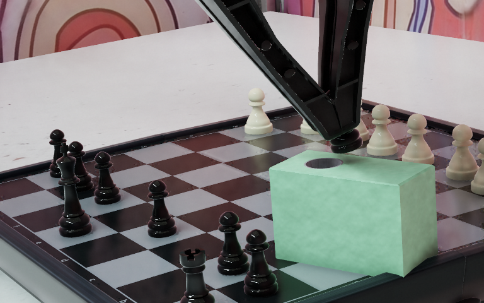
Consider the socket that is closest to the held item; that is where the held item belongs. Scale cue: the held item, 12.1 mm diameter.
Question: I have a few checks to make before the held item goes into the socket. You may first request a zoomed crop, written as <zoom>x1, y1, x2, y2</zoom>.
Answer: <zoom>290, 90, 420, 220</zoom>
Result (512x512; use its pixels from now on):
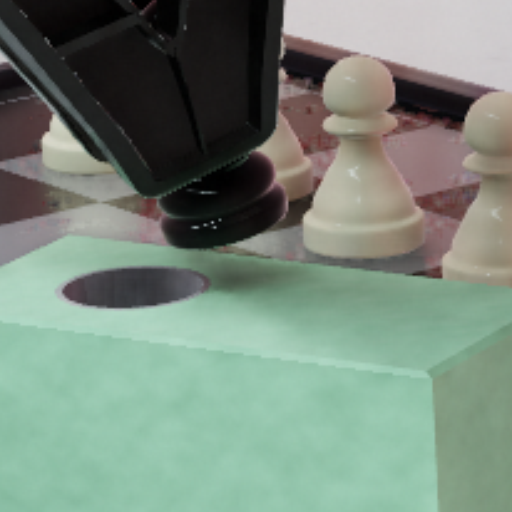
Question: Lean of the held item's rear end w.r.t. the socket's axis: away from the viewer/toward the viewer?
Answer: Toward
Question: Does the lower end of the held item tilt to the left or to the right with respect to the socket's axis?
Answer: Right
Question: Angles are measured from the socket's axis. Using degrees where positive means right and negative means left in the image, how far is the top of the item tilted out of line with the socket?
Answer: -11.6°
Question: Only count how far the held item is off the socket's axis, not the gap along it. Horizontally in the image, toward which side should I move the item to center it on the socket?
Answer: The left.
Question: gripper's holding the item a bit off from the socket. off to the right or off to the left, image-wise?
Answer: to the right
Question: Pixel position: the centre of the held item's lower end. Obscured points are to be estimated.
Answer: (226, 224)
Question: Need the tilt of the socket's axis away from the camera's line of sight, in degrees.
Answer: 73.6 degrees
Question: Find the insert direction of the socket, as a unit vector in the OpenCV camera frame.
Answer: [0.08, 0.96, 0.27]
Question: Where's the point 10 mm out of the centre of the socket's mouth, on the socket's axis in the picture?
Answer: (126, 185)
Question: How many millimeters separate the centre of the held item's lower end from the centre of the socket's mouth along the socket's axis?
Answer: 6 mm
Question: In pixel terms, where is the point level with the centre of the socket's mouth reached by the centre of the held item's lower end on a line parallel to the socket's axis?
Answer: (230, 281)
